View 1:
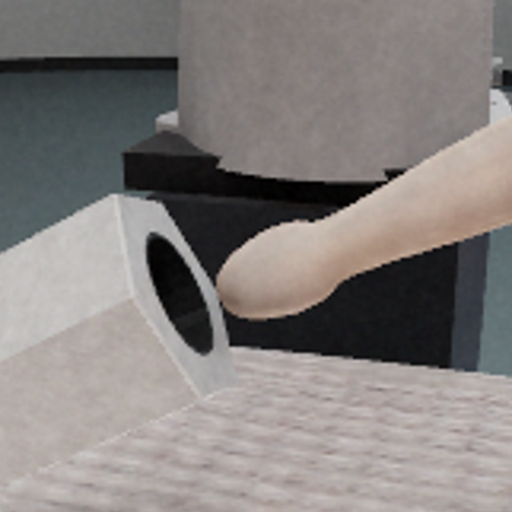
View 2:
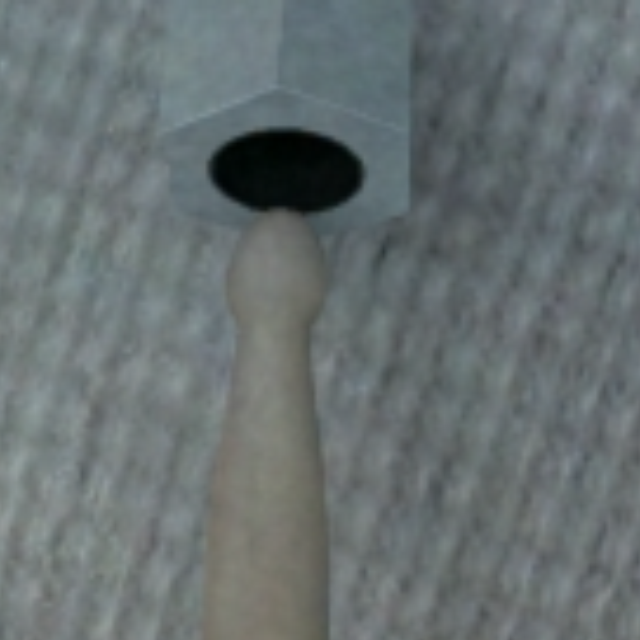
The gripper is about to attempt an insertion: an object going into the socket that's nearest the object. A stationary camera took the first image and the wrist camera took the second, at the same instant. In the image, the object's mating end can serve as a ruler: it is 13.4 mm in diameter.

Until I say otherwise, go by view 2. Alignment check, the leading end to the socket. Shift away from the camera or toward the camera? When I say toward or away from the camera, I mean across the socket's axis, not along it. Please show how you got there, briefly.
View 2: leading end at [281, 216], socket at [286, 173]
View 1: leading end at [221, 297], socket at [180, 293]
Let g be the gap along the axis, d the offset away from view 2's camera, and s the offset to the right in view 2
s ≈ -0.3 mm
In view 2 it looks 6.1 mm out along the axis: 0.79 g + 0.61 d = 6.1
In view 1 it looks 3.2 mm across the axis (down is positive): 0.96 d - 0.29 s = 3.2
Solving: g = 5.2 mm, d = 3.2 mm
Final answer: Toward
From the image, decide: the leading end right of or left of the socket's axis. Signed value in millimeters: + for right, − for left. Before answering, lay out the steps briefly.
Leading end at [281, 216], socket at [286, 173]
Gap along the axis ≈ 5.2 mm
Pushed straight in, it lands at [283, 187]
Its miss has a component of 2.1 px left
Scale that way ≈ 7.52 px/mm
Offset = 2.1 / 7.52 = 0.3 mm
Final answer: -0.3
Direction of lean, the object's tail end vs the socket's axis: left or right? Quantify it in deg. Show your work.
Leading end at [281, 216]
50 mm back along its center line: [267, 546]
If it were straight, that would be at [261, 542]
The difference has a component of 6.4 px right
At about 8.23 px/mm, that's 6.4 / 8.23 = 0.8 mm
Its tail end leans asin(0.8 / 50) = 1° that way, so its leading end points left
Final answer: Right, 1 degree
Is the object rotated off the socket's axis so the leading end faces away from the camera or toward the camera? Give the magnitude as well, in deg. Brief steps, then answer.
If it were straight, the object would be seen about 54° from end-on
It's seen about 55° from end-on
Its tail end leans 55 - 54 = 1° away from the camera, so its leading end points toward the camera
Final answer: Toward, 1 degree
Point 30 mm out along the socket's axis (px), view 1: [361, 209]
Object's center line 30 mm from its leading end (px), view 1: [406, 217]
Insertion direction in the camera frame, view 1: [-0.87, 0.38, 0.31]
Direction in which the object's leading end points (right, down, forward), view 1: [-0.89, 0.37, 0.28]
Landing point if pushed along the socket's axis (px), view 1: [190, 311]
